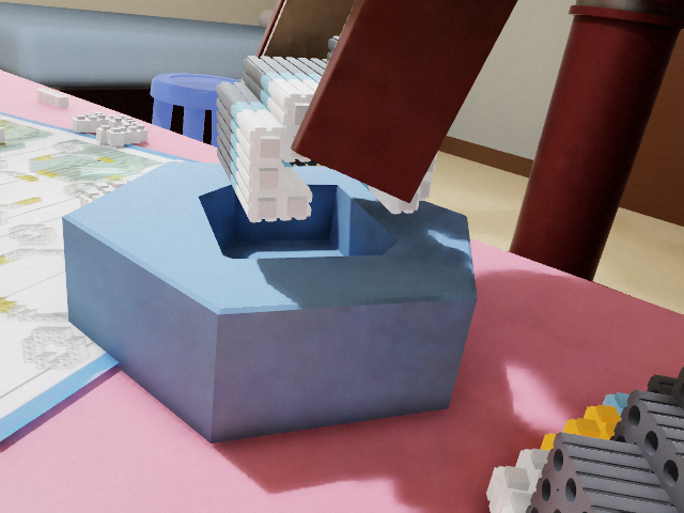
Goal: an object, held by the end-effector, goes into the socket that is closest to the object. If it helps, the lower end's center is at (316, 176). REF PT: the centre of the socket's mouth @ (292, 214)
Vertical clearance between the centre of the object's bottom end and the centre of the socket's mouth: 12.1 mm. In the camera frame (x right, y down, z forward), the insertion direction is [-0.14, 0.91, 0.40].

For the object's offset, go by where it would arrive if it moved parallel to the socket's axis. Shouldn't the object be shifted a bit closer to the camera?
No
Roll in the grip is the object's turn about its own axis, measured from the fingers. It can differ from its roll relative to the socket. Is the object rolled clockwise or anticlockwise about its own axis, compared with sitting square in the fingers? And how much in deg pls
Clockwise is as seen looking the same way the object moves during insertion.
anticlockwise, 1 deg
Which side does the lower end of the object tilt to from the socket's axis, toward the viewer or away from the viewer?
away
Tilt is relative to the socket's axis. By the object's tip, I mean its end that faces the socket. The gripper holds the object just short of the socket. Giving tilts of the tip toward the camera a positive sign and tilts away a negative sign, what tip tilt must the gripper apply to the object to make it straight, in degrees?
+4°
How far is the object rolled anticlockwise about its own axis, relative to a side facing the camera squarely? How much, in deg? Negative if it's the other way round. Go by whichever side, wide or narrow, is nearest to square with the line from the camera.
20
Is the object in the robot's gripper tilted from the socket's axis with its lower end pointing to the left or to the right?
right
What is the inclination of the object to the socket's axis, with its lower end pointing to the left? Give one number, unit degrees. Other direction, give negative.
-2
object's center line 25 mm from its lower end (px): (325, 60)
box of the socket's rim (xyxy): [199, 182, 396, 258]
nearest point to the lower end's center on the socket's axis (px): (297, 166)
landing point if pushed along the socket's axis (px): (310, 226)
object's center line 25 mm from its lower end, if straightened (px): (330, 59)
